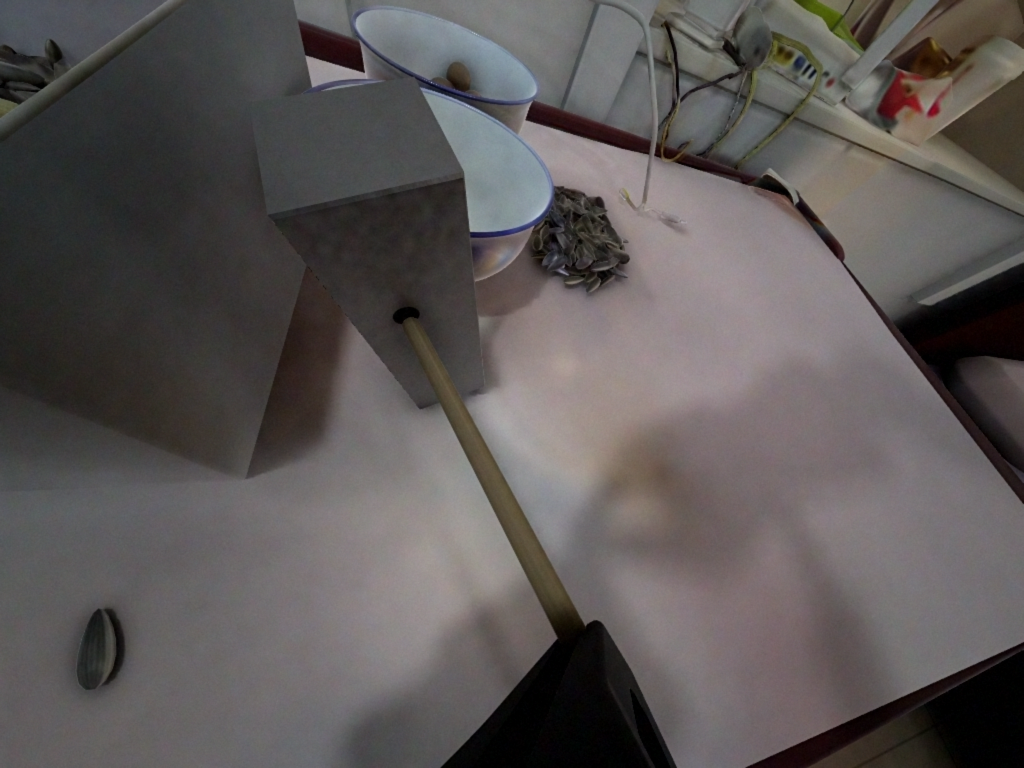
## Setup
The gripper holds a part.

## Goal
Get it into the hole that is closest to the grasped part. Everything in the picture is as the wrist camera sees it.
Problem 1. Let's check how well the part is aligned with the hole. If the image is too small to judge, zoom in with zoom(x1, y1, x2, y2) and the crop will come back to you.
zoom(360, 280, 480, 400)
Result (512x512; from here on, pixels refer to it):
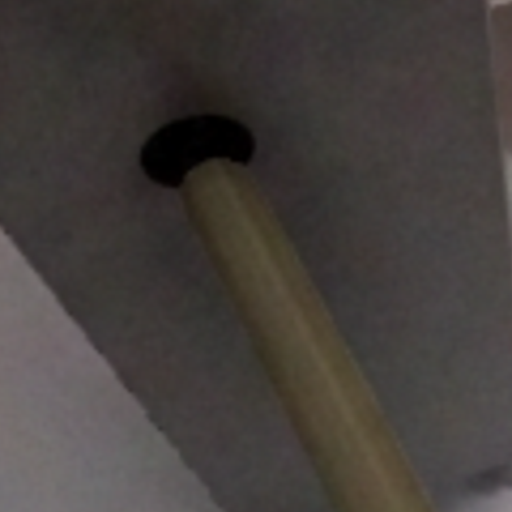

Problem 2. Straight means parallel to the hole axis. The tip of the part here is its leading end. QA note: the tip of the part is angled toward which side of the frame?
Left

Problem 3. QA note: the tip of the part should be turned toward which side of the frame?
Right

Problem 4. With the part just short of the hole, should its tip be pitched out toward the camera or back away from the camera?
Back away from the camera

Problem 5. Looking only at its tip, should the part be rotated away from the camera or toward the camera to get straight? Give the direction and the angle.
Away from the camera, 2.7°
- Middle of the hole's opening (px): (198, 152)
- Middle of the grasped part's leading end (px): (208, 174)
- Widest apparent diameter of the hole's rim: 105 px
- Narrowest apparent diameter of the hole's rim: 64 px
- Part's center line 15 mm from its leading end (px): (294, 339)
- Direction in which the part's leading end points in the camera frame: [-0.49, -0.83, 0.26]
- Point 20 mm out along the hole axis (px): (275, 382)
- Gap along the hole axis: 0.002 m
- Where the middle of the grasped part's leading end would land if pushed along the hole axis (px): (202, 157)
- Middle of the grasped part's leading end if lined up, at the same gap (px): (204, 170)
